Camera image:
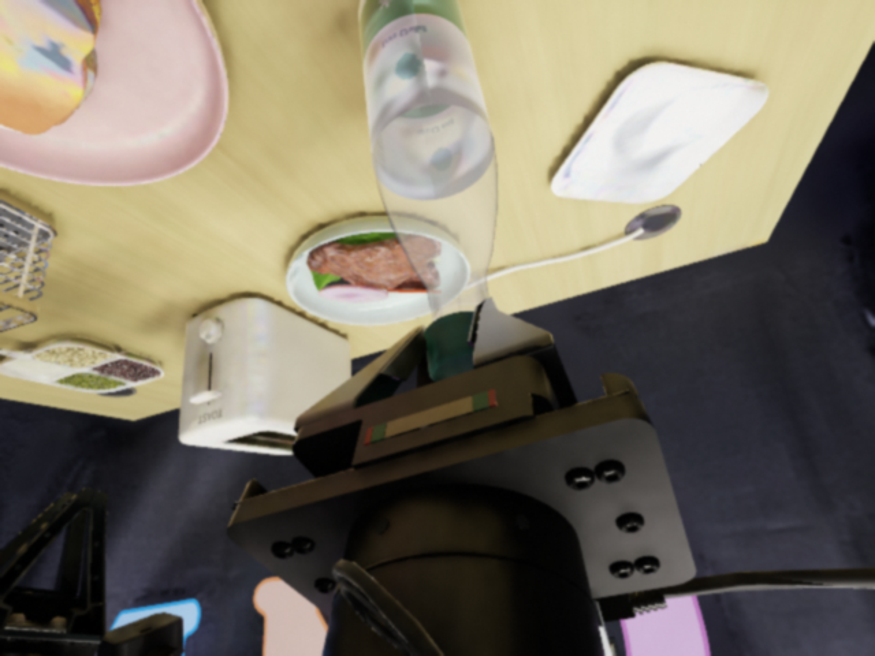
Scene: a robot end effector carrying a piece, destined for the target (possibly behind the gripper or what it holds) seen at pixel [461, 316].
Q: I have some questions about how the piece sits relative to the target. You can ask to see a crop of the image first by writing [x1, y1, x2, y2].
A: [380, 280, 520, 420]
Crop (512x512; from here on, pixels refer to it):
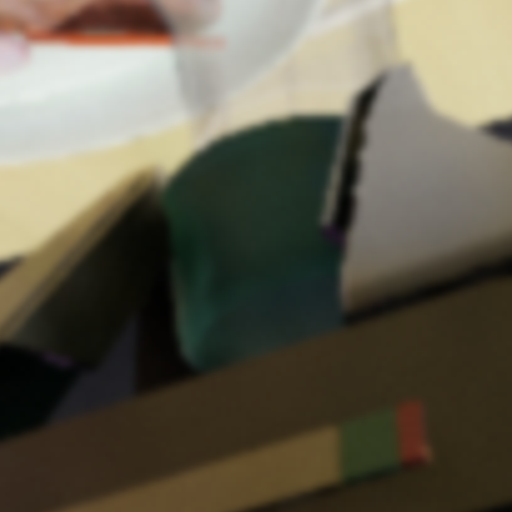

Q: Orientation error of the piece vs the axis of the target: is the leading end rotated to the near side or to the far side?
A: far side

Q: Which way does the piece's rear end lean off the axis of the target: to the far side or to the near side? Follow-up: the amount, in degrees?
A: 11 deg to the near side

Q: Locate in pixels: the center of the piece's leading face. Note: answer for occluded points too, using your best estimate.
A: (298, 200)

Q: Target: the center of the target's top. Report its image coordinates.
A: (300, 132)

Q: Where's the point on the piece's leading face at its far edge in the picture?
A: (311, 272)

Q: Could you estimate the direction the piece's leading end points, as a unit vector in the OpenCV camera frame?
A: [-0.10, -0.81, 0.58]

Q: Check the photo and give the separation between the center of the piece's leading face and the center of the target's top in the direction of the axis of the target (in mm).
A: 8

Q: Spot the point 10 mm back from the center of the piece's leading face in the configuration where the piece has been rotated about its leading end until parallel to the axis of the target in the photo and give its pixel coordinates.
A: (312, 281)

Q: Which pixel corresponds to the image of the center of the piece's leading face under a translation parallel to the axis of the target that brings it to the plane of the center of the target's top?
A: (286, 135)
